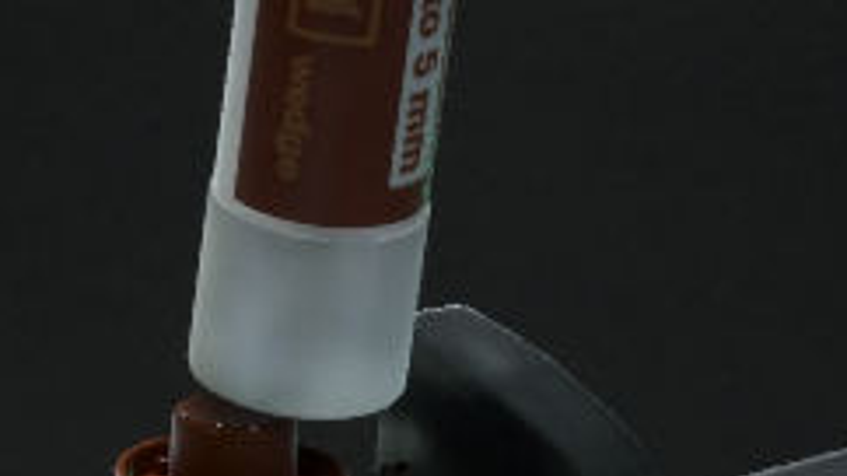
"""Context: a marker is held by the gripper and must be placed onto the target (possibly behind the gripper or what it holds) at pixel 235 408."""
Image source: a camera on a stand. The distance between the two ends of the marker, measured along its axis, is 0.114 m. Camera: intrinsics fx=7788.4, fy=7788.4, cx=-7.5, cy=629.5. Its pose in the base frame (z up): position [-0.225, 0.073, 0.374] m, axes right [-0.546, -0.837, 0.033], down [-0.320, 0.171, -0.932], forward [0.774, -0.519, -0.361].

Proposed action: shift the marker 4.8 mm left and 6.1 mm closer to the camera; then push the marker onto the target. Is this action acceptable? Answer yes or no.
No. Swing the marker's rear end 4 degrees left and 6 degrees farther from the camera, pivoting on its leading end. Then make that move, and slide it straight on.
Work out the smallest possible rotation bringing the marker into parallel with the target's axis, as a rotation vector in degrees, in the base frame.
[0, 7, 0]
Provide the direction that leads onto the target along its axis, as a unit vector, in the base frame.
[0.00, 0.00, -1.00]
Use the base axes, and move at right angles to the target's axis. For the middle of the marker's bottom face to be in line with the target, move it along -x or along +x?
-x
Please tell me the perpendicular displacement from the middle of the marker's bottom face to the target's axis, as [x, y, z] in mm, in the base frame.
[-2.1, 7.4, 0.0]
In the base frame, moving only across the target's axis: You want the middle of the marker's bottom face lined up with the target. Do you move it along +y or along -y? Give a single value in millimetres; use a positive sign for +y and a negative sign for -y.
7.4
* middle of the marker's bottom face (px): (296, 373)
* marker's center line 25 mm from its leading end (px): (333, 90)
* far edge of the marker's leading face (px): (299, 327)
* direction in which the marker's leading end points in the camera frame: [-0.10, 0.89, 0.45]
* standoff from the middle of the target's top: 1.1 mm
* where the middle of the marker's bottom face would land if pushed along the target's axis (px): (295, 386)
